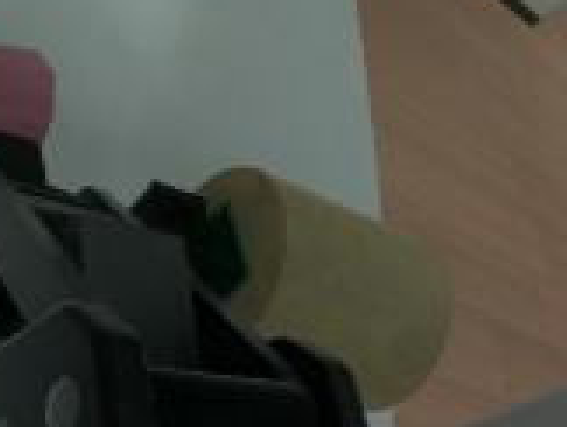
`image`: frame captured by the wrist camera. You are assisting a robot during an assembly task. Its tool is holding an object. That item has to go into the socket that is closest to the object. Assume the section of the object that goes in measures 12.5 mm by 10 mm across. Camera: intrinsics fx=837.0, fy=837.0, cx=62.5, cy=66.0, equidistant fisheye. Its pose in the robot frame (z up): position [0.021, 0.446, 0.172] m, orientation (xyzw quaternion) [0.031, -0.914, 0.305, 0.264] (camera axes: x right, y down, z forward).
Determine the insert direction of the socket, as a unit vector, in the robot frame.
[-0.98, 0.22, 0.00]

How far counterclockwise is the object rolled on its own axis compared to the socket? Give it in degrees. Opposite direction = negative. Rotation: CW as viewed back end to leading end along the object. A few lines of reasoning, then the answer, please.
Across its leading end, its midline runs from [190, 213] to [198, 268]
Matched to the socket, that would run from [188, 215] to [200, 265]
So it's rolled about 7° clockwise
Final answer: -7

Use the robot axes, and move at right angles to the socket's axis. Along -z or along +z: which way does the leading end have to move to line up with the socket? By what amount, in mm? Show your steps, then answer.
Move toward the bottom of the picture ≈ 3.1 mm, along [0.18, 0.80, -0.58]
Move to the far side ≈ -4.6 mm, along [-0.12, -0.57, -0.82]
z: 3.1 × -0.58 + -4.6 × -0.82 = 2.0 mm
Final answer: +z, 2.0 mm

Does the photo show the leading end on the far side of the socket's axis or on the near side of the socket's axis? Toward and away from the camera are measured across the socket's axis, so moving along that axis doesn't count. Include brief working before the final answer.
Leading end at [194, 240], socket at [211, 264]
Gap along the axis ≈ 2.2 mm
Pushed straight in, it lands at [204, 243]
Its miss has a component of 14.3 px to the far side
Scale that way ≈ 3.11 px/mm
Offset = 14.3 / 3.11 = 4.6 mm
Final answer: Far side

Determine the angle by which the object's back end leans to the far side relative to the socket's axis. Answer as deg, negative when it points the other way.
3

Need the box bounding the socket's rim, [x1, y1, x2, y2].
[179, 205, 247, 326]

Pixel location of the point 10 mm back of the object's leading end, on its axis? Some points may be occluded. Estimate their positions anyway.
[146, 224]

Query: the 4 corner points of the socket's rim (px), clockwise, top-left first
[225, 205], [247, 275], [195, 326], [179, 255]

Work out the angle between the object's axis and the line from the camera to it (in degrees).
61°

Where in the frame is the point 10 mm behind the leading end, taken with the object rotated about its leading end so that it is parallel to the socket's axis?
[148, 222]

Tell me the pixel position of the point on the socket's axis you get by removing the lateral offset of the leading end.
[201, 261]

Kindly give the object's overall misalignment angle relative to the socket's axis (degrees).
4°
